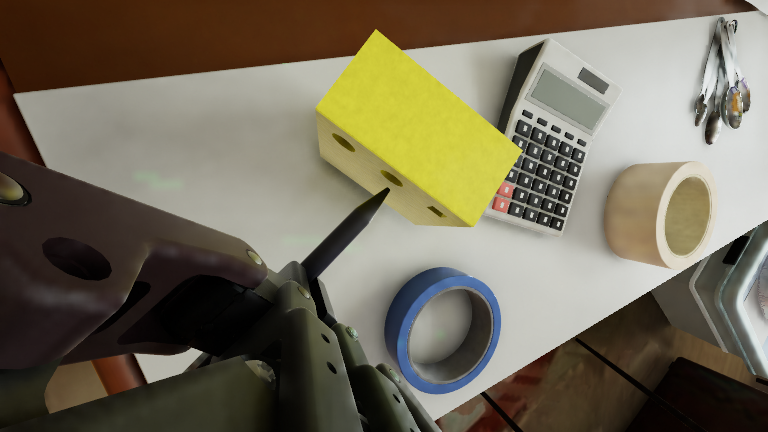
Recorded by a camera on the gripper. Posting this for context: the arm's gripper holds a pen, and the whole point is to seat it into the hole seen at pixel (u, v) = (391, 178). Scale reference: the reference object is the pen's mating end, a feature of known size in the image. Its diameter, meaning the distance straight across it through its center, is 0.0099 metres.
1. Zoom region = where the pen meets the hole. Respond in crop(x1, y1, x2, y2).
crop(310, 140, 420, 250)
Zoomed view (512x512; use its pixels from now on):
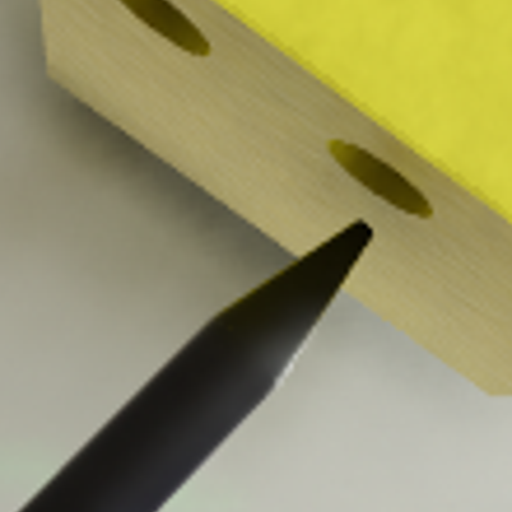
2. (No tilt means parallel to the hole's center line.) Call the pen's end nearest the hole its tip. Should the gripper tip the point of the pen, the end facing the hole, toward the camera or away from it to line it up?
Toward the camera
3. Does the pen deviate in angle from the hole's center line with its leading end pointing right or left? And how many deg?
Right, 9 degrees
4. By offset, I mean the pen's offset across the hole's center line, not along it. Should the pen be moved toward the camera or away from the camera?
toward the camera
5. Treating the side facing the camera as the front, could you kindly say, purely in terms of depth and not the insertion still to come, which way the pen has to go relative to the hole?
Toward the front
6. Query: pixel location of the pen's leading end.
(365, 227)
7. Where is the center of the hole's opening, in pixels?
(379, 179)
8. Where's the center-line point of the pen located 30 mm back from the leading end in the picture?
(168, 429)
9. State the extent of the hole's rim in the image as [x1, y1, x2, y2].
[326, 139, 433, 217]
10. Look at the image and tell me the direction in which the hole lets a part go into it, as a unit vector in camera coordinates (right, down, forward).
[0.56, -0.82, 0.12]
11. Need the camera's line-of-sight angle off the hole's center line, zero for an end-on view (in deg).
76 degrees
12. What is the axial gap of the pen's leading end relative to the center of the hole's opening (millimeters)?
2 mm
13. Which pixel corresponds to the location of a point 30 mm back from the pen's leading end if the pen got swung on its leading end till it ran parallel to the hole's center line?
(202, 461)
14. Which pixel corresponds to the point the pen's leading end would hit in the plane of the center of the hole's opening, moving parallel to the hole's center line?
(377, 210)
